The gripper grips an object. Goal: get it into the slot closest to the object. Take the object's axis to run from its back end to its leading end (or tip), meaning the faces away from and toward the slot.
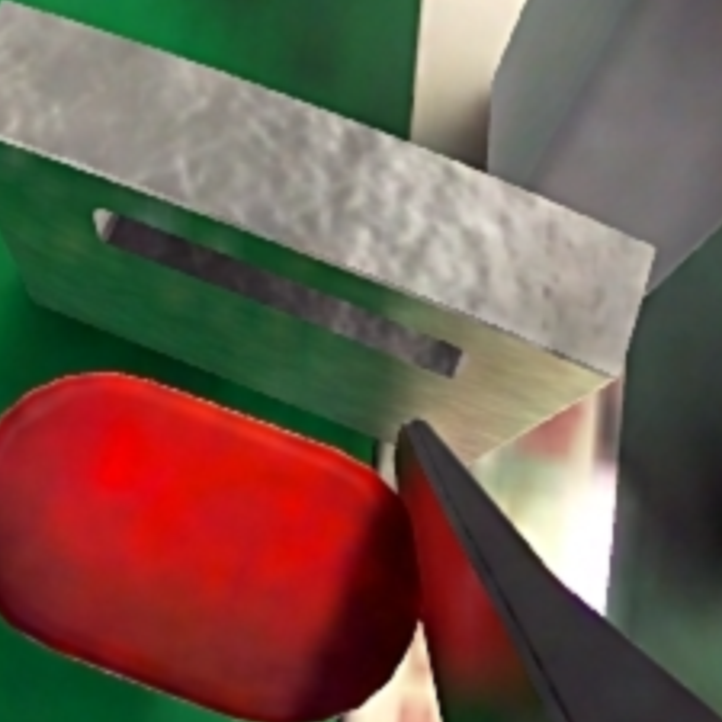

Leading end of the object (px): (242, 420)
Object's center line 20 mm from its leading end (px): (184, 575)
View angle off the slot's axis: 73°
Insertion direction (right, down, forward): [0.37, -0.91, 0.17]
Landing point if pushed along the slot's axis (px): (311, 247)
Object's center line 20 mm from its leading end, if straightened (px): (180, 573)
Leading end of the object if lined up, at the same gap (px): (217, 442)
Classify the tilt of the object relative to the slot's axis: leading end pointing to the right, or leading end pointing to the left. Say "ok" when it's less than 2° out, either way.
ok
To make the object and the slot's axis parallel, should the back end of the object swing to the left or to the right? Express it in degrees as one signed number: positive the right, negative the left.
-1
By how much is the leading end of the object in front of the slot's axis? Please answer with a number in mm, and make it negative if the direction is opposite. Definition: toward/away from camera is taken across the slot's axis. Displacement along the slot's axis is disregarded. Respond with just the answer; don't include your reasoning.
23.6
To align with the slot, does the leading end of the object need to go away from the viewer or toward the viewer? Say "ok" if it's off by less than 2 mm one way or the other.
Away
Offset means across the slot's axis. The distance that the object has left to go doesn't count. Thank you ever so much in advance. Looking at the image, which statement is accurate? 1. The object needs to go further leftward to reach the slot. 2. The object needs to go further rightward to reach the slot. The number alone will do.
1
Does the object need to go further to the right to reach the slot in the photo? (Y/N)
N
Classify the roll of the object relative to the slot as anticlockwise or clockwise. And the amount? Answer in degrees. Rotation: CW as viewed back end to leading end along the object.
0°
